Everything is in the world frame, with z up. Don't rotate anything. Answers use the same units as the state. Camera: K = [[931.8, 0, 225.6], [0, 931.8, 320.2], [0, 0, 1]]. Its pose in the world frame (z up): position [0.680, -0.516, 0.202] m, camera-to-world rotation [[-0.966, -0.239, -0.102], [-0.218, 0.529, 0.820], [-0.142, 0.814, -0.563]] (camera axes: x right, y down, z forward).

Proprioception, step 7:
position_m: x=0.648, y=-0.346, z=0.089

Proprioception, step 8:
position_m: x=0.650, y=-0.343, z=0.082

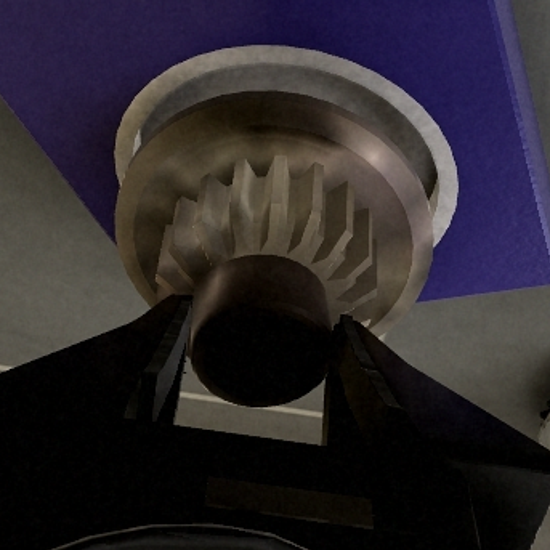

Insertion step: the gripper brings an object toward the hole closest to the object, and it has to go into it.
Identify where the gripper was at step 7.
x=0.648, y=-0.346, z=0.089
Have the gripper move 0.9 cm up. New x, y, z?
x=0.650, y=-0.343, z=0.091
